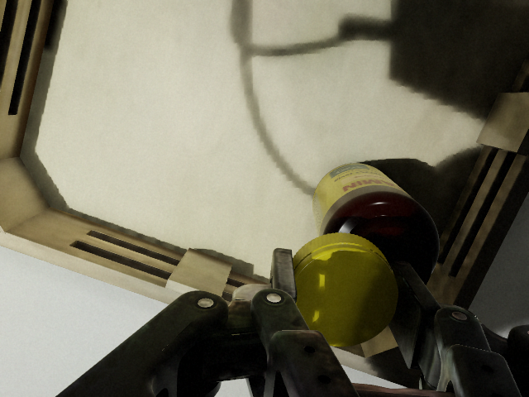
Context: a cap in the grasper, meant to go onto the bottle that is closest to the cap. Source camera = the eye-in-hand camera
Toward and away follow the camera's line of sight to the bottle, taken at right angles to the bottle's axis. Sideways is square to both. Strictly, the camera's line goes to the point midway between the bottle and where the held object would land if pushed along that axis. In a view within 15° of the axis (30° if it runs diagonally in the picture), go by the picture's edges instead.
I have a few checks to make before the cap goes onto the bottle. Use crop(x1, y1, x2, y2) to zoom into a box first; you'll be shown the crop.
crop(190, 107, 480, 397)
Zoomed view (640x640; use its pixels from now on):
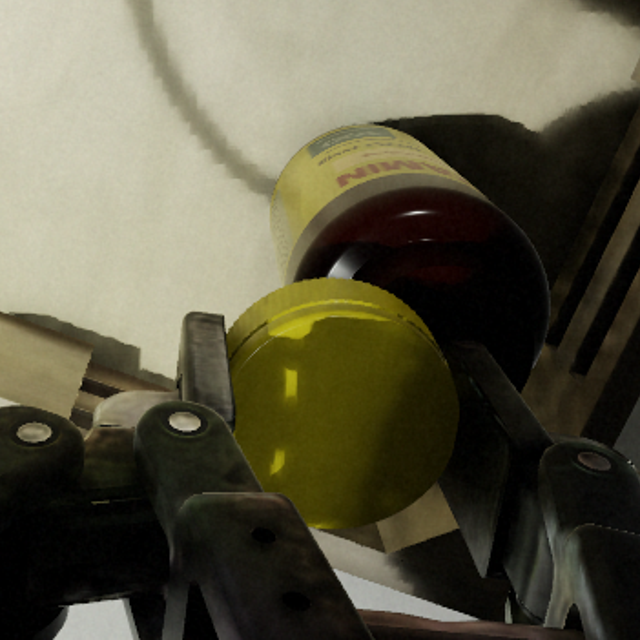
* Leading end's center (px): (325, 384)
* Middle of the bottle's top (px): (441, 352)
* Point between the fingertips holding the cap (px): (323, 378)
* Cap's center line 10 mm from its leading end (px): (334, 412)
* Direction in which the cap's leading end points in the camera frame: [0.02, -0.28, 0.96]
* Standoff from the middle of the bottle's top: 4.7 mm
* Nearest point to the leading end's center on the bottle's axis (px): (447, 363)
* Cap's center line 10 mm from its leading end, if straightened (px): (331, 409)

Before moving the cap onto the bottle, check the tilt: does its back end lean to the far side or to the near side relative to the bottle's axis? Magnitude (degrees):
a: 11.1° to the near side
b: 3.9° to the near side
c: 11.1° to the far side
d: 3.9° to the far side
d

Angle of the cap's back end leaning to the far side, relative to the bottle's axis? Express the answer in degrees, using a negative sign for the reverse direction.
3.9
